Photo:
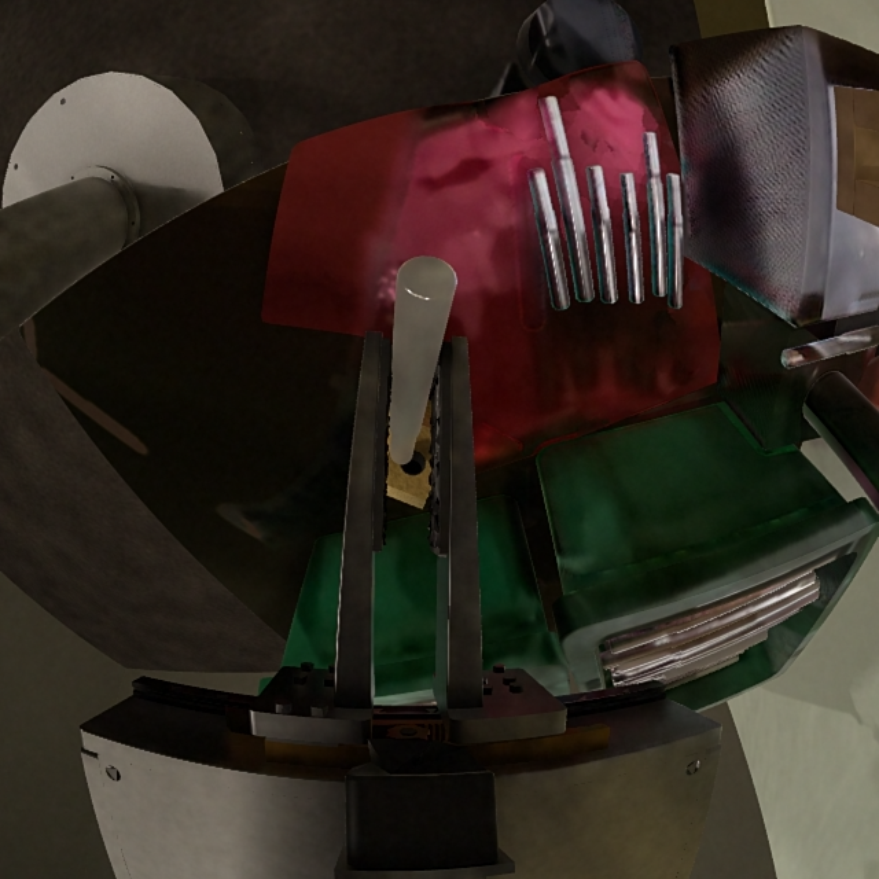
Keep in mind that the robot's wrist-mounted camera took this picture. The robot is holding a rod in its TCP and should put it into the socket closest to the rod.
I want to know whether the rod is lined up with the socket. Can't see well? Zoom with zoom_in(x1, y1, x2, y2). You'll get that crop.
zoom_in(350, 390, 490, 530)
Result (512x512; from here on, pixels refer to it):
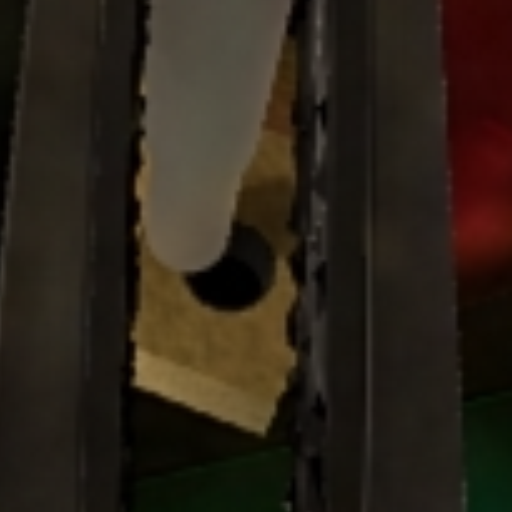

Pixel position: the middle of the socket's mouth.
(229, 266)

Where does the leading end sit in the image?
(186, 234)

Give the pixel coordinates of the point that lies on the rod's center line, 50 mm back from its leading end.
(207, 87)

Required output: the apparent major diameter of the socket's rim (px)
87 px

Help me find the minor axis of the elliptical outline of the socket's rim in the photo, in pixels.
82 px

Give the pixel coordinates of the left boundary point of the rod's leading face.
(146, 227)

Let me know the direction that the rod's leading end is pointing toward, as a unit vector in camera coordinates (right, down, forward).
[-0.12, 0.30, 0.95]

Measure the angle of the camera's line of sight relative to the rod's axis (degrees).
16 degrees

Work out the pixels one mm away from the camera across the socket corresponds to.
7.9

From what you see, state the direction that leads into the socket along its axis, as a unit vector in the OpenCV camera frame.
[-0.12, 0.31, 0.95]

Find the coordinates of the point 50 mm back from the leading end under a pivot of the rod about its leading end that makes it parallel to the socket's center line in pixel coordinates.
(206, 85)

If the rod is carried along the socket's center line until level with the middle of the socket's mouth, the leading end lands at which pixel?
(186, 239)

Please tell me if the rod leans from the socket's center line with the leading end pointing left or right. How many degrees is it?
0 degrees

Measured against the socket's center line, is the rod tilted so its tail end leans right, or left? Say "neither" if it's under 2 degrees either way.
neither

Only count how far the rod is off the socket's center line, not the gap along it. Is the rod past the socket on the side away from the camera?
Yes

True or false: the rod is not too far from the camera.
False
